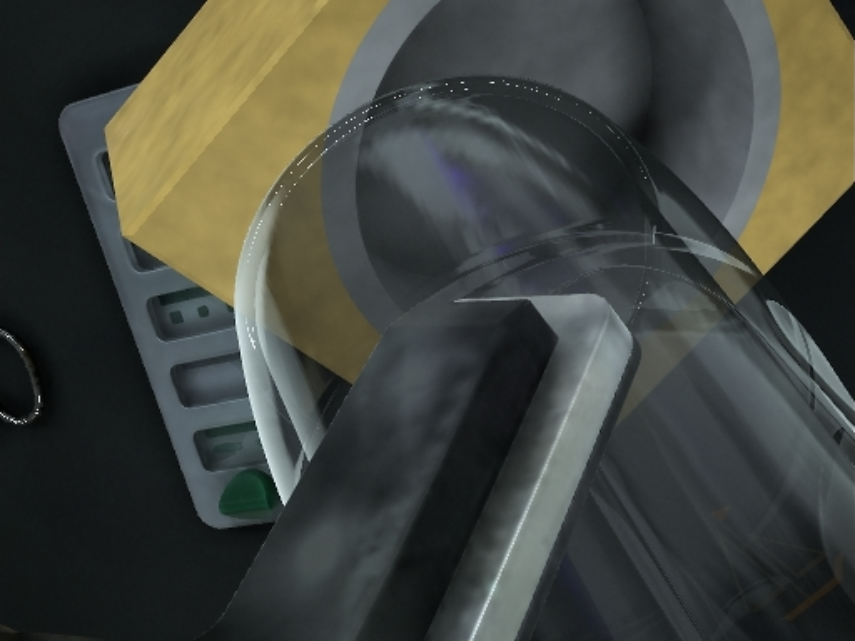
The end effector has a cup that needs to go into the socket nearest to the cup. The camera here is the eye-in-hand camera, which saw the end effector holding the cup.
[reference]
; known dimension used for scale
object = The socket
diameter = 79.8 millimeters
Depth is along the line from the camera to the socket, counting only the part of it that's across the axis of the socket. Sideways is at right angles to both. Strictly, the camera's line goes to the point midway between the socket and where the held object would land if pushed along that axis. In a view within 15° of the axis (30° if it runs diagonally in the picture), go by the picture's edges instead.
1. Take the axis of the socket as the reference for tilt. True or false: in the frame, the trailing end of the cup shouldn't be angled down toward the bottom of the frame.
True
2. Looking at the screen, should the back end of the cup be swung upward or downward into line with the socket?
upward
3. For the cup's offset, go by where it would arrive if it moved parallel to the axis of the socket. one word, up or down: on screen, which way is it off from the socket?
down
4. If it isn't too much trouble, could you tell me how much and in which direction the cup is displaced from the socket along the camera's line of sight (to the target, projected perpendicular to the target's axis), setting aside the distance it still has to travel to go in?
4.5 mm toward the camera
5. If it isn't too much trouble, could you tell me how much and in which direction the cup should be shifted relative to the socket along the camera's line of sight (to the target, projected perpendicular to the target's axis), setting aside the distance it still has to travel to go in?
4.5 mm away from the camera
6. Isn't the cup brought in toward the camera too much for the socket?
Yes
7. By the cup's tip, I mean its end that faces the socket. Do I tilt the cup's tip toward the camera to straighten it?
Yes.
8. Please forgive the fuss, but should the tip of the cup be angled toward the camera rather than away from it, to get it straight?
Yes
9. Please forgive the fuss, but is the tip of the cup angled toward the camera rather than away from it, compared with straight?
No
